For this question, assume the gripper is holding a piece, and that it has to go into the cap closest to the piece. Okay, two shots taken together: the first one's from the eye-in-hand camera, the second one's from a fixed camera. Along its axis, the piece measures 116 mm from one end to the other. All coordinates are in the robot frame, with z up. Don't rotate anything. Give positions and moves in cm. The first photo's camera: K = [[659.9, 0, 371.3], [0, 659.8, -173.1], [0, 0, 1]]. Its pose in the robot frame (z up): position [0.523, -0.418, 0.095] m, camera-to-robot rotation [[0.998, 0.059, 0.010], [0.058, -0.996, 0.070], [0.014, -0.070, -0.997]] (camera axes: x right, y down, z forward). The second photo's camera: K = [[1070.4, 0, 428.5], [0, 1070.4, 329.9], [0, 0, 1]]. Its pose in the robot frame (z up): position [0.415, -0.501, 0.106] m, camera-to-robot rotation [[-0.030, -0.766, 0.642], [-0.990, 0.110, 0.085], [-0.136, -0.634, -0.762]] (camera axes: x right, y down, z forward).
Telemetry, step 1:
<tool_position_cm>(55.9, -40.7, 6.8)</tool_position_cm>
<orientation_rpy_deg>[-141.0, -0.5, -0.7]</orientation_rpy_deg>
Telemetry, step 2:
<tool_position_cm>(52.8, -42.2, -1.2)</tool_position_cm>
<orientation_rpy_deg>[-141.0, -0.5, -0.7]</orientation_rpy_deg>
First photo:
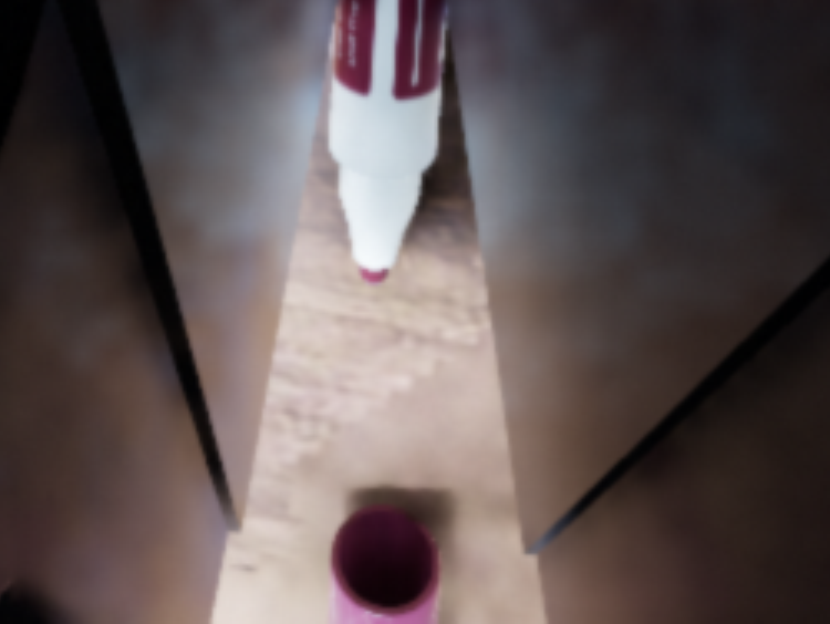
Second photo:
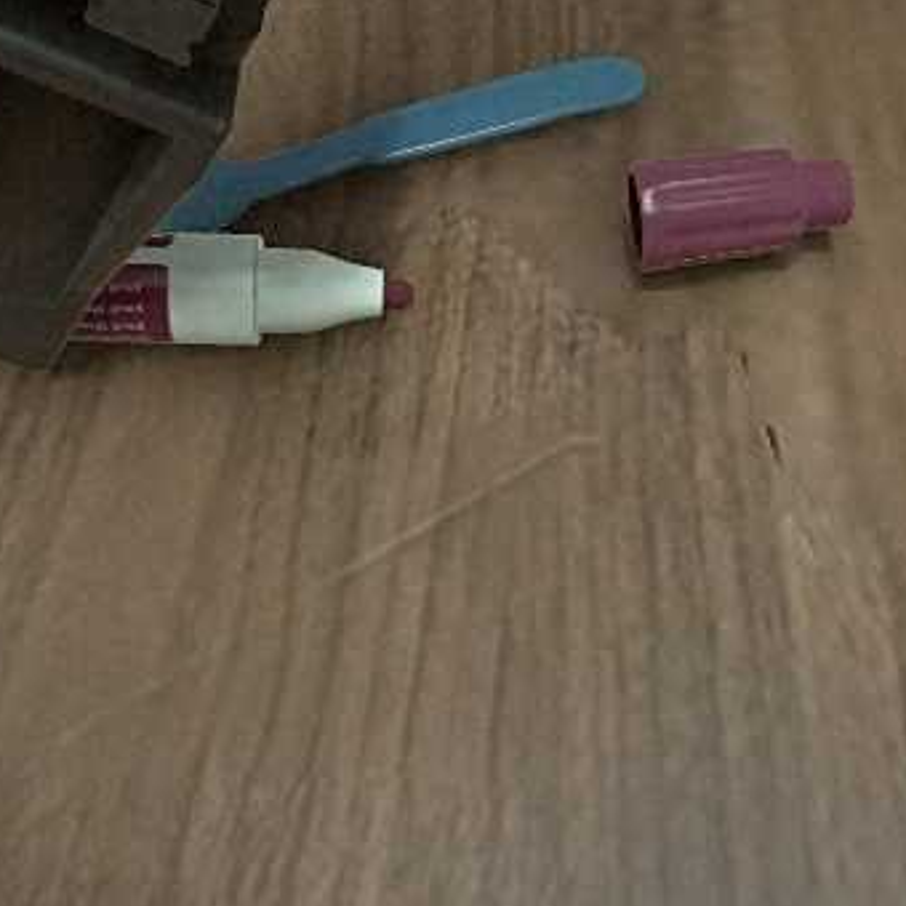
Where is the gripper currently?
(52.8, -42.2, -1.2)

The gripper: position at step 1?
(55.9, -40.7, 6.8)
